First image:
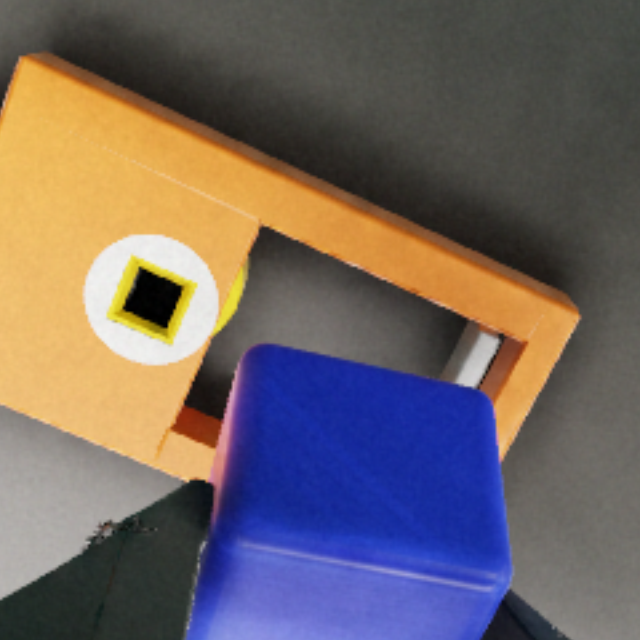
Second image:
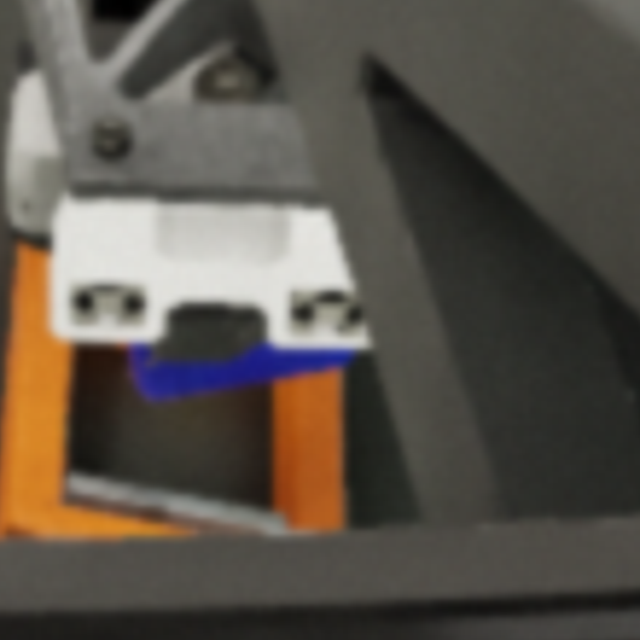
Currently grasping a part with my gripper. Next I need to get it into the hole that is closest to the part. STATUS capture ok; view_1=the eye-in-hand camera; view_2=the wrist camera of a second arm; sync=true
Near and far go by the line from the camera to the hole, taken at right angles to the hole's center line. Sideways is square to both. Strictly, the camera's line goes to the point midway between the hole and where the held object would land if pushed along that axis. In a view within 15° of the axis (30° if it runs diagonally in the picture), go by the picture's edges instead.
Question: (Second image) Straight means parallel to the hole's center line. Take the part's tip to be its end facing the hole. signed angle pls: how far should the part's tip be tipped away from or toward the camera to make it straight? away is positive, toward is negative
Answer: -14.2°
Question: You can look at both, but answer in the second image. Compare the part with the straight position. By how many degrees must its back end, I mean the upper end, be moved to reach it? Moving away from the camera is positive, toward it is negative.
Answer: +14.2°
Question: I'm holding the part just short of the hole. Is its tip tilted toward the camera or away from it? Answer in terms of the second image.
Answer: Away from the camera.
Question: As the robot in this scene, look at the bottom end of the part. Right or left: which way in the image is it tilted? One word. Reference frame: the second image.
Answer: right
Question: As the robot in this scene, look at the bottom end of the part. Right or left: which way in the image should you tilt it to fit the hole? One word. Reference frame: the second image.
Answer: left
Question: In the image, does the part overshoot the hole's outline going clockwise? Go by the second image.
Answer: No.
